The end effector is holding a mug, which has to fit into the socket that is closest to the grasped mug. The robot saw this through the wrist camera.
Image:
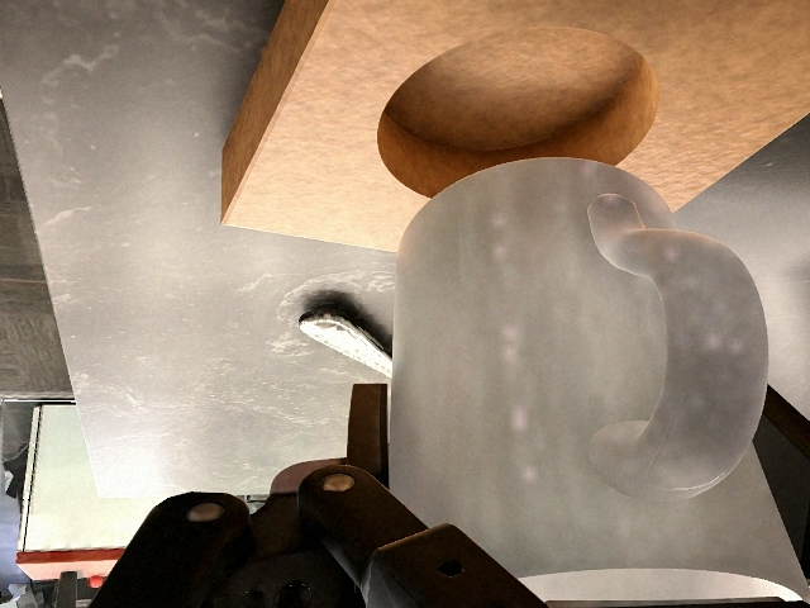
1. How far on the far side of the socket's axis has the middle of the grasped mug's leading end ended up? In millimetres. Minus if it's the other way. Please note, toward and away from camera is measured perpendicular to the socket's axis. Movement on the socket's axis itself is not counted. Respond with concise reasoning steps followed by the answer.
Leading end at [533, 252], socket at [516, 130]
Gap along the axis ≈ 35.6 mm
Pushed straight in, it lands at [511, 130]
Its miss has a component of 1.4 px closer to the camera
Scale that way ≈ 2.39 px/mm
Offset = 1.4 / 2.39 = 0.6 mm
So: -0.6
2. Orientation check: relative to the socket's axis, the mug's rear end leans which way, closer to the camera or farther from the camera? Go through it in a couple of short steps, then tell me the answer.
If it were straight, the mug would be seen about 62° from end-on
It's seen about 51° from end-on
Its rear end leans 62 - 51 = 11° closer to the camera, so its leading end points farther from the camera
So: closer
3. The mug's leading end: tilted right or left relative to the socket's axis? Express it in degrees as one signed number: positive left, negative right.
-1
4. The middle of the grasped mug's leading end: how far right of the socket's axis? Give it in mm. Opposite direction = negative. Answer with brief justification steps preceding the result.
Leading end at [533, 252], socket at [516, 130]
Gap along the axis ≈ 35.6 mm
Pushed straight in, it lands at [511, 130]
Its miss has a component of 4.2 px left
Scale that way ≈ 4.0 px/mm
Offset = 4.2 / 4.0 = 1.0 mm
So: -1.0
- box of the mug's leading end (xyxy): [398, 153, 672, 328]
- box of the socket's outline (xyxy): [377, 27, 659, 206]
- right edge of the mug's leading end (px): [672, 229]
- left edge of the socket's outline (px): [381, 158]
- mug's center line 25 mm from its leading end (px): [545, 342]
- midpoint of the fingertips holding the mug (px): [546, 409]
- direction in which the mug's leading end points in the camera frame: [-0.02, -0.81, 0.59]
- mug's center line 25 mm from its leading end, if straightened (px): [550, 351]
